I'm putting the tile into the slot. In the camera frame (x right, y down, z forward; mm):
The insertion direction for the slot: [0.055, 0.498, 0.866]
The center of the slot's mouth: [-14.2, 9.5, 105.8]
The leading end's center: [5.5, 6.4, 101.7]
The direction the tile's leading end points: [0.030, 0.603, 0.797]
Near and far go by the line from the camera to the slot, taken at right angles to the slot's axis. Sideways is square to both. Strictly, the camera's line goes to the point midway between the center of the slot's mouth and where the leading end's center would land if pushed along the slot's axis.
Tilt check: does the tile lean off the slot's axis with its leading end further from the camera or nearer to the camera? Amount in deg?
7° nearer
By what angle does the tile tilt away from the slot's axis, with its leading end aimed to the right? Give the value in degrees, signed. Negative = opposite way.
-3
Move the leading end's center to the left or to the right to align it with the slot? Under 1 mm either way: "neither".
left
